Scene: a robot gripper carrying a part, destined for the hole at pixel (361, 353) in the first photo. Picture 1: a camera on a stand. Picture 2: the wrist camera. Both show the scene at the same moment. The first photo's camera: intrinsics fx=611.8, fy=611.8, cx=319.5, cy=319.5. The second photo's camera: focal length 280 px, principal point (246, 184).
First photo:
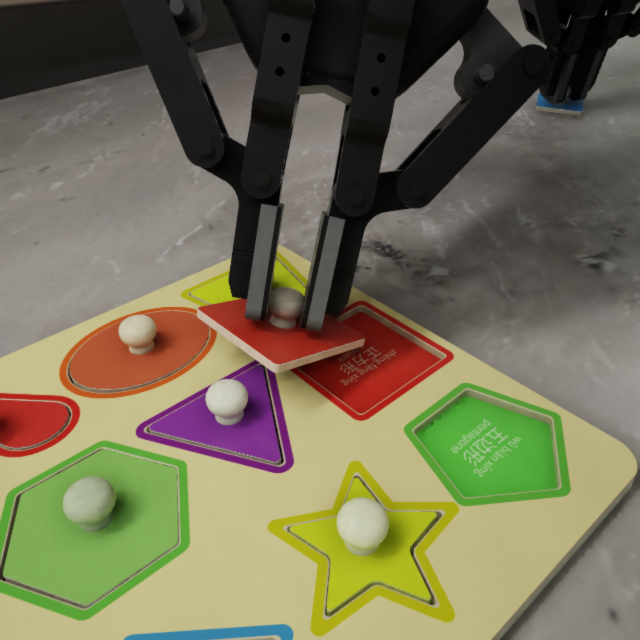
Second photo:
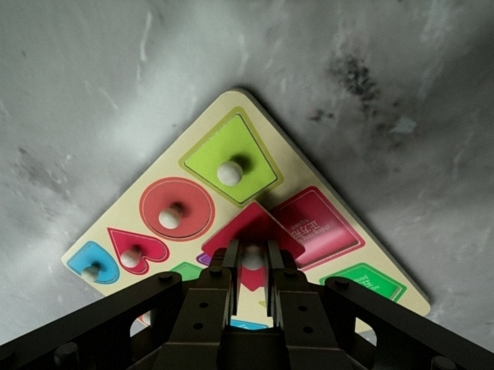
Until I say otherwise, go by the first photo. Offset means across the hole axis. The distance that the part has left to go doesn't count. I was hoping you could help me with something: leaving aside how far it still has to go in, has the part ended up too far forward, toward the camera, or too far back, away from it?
forward

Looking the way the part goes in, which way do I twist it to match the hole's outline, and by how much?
Clockwise, 2.1°

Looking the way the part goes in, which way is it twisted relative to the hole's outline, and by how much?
Counterclockwise, 2.1°

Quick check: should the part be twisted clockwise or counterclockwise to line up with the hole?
clockwise

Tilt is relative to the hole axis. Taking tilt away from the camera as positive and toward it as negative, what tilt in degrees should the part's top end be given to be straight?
-11.7°

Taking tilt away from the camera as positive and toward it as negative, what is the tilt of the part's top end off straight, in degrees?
+11.7°

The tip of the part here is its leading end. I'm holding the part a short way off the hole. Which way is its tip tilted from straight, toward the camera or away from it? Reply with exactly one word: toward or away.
toward

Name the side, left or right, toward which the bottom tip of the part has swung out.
left

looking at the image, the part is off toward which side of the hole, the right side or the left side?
the left side
